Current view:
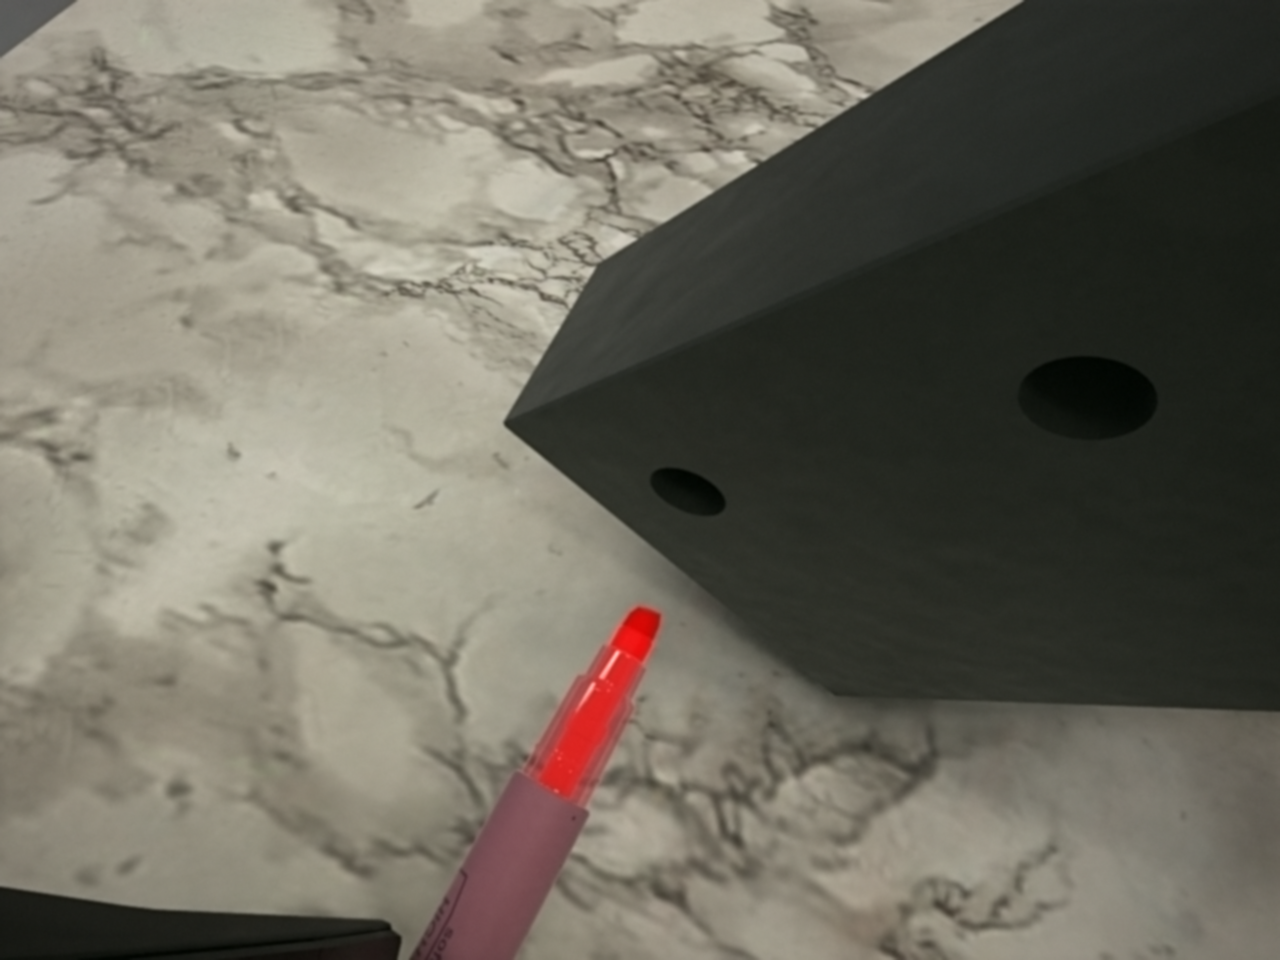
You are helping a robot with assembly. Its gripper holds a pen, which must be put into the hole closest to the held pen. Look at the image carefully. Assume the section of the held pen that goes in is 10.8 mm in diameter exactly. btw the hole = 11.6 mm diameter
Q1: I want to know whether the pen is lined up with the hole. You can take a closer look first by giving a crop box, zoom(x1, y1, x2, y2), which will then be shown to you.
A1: zoom(390, 420, 930, 960)
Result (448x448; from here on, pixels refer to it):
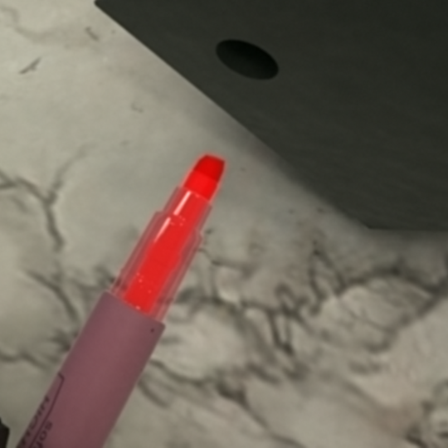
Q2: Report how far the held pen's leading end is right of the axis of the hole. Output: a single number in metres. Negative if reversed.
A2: 0.0018
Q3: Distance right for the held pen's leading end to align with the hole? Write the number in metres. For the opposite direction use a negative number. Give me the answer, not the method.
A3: -0.0018
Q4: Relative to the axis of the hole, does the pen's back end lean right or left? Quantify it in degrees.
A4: Left, 5°
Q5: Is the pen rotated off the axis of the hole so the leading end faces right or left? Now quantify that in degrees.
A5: Right, 5°
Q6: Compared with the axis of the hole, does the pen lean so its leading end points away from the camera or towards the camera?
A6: Towards
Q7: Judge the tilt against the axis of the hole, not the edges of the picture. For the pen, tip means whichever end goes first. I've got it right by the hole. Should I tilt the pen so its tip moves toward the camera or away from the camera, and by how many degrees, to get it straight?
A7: Tip away from the camera, 10°
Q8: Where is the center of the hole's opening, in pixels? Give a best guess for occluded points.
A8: (246,60)
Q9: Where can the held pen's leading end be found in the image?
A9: (217,154)
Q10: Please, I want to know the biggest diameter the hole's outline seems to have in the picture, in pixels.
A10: 67 px
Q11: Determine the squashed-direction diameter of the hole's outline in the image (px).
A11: 33 px
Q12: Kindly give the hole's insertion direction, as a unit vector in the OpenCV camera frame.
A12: [0.38, -0.79, 0.48]
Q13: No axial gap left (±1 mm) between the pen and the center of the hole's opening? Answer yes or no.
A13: No
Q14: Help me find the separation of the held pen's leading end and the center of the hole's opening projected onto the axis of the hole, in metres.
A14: 0.0181 m
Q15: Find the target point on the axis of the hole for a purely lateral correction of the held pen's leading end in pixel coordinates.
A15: (207,150)
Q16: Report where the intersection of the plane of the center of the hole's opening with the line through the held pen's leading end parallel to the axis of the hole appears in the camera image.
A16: (256,63)
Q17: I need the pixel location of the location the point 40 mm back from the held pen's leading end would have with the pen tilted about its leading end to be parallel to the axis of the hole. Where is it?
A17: (105,415)
